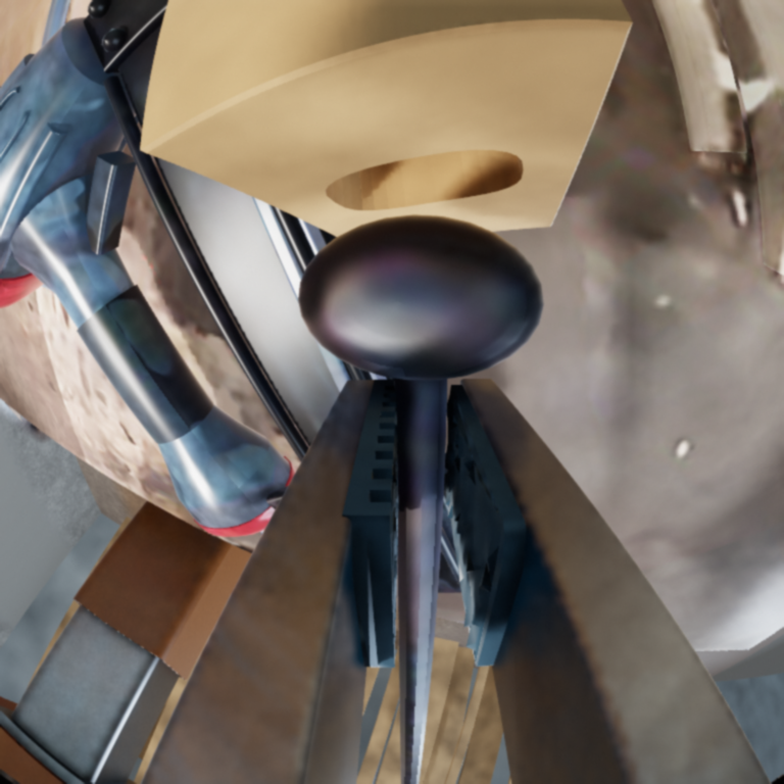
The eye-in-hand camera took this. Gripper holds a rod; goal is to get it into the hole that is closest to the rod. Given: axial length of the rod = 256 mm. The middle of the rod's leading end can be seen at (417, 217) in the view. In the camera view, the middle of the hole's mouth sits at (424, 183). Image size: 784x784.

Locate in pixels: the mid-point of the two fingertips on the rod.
(420, 440)

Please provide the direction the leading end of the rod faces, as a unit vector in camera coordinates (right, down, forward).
[-0.02, -0.96, -0.29]

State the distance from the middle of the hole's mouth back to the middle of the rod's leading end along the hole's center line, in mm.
12.5 mm

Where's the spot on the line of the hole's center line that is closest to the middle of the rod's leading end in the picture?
(432, 239)

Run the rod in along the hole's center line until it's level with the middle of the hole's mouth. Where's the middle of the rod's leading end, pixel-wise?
(409, 150)

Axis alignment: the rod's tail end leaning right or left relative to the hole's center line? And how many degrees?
left, 6°

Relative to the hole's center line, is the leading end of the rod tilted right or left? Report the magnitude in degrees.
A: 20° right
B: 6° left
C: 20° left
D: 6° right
D

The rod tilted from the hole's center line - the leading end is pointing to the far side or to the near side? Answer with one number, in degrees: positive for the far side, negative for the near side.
-9

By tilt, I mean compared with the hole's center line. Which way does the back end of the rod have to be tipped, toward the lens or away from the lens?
Toward the lens

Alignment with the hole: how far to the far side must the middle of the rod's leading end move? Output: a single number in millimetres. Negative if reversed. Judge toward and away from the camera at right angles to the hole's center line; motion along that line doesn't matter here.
16.1
